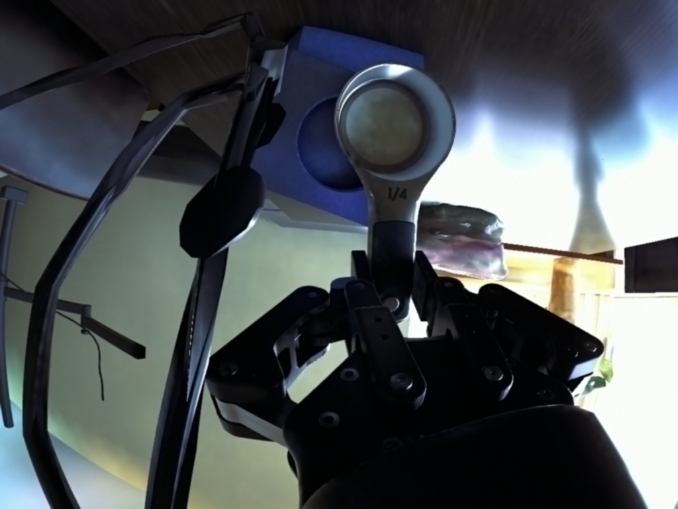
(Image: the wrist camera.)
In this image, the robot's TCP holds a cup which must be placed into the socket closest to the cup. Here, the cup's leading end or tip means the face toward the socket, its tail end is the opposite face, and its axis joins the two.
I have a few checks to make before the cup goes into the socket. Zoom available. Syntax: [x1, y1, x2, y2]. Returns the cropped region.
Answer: [230, 20, 510, 300]
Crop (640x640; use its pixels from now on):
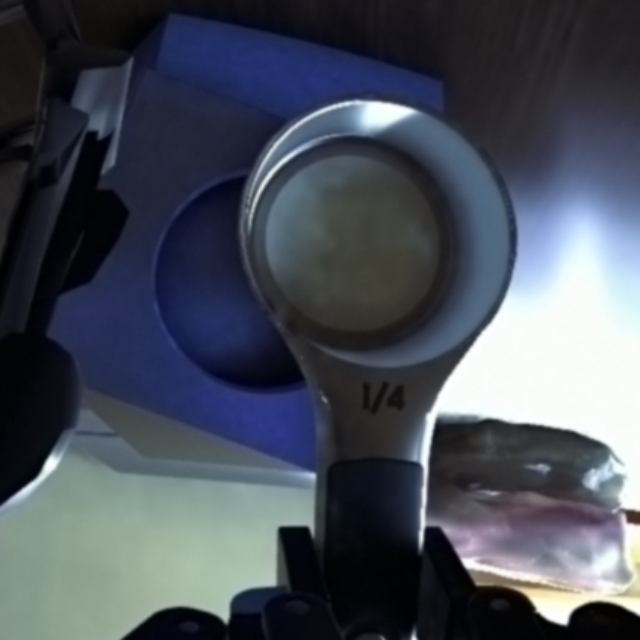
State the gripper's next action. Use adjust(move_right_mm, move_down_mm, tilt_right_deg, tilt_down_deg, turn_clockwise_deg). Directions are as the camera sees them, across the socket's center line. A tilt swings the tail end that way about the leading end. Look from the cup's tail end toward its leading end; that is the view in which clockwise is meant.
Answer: adjust(-19.4, 9.3, -4, 2, 0)
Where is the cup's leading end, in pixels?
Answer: (354, 242)
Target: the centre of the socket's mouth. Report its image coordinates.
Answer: (268, 280)
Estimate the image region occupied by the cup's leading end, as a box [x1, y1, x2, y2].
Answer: [241, 134, 458, 353]
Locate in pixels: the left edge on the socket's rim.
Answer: (151, 281)
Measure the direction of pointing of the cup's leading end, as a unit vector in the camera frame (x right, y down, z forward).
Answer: [-0.13, -0.29, 0.95]
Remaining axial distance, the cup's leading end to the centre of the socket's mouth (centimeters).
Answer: Can't tell exactly when looking along the axis: roughly 0.30 to 2.10 cm. A look from the side would settle it.
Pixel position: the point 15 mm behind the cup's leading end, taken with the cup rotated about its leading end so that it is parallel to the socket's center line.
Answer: (368, 238)
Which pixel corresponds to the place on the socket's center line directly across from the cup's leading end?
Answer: (270, 280)
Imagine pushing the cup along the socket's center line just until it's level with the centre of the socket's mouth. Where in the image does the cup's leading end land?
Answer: (349, 244)
